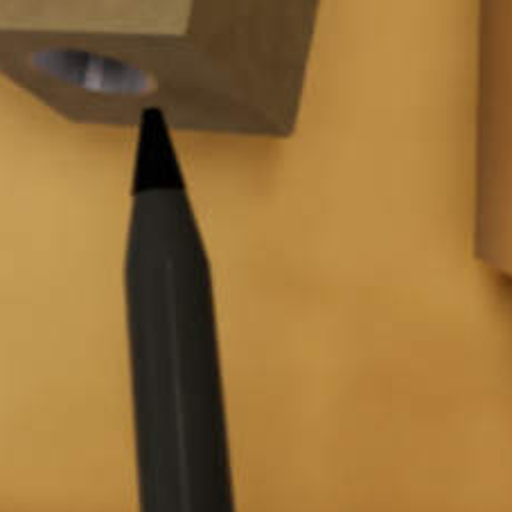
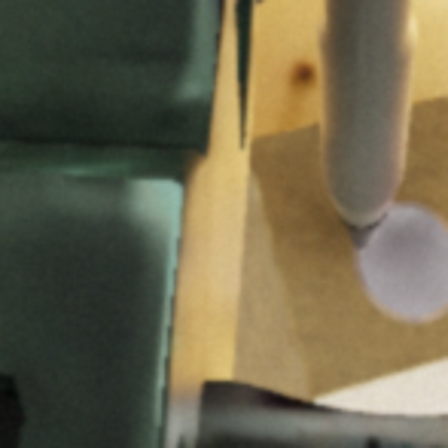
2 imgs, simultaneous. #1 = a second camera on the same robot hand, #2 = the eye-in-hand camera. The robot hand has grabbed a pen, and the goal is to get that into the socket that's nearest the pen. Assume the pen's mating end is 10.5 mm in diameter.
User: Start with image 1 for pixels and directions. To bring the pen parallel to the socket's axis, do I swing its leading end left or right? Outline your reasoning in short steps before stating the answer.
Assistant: Leading end at [151, 109]
30 mm back along its center line: [174, 370]
If it were straight, that would be at [99, 365]
The difference has a component of 75.2 px right
At about 8.84 px/mm, that's 75.2 / 8.84 = 8.5 mm
Its rear end leans asin(8.5 / 30) = 16° that way, so its leading end points left
Final answer: Right
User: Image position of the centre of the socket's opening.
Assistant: [91, 72]
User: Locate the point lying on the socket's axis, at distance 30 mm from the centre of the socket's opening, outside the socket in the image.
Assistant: [38, 325]
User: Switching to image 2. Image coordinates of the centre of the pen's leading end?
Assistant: [360, 241]
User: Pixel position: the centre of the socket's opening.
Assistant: [409, 260]
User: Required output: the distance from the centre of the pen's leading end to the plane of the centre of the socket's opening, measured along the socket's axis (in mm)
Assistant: 3.1 mm
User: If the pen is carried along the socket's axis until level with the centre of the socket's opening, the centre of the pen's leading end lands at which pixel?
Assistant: [354, 250]
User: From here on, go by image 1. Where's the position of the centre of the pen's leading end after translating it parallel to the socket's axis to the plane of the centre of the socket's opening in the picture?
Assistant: [156, 84]
